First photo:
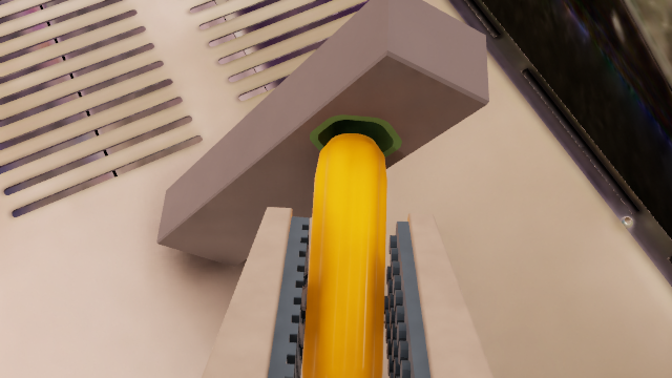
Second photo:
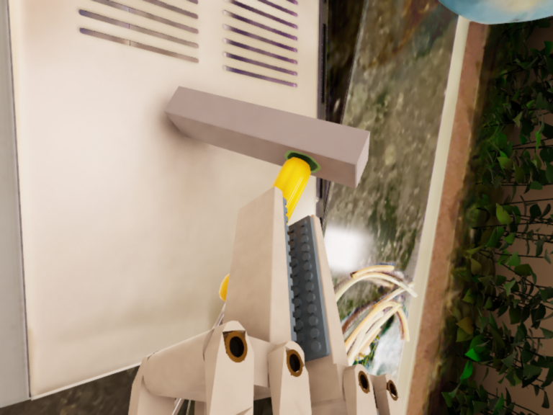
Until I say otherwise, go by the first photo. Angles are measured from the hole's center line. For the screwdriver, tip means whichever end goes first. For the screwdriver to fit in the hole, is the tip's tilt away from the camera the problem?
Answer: No
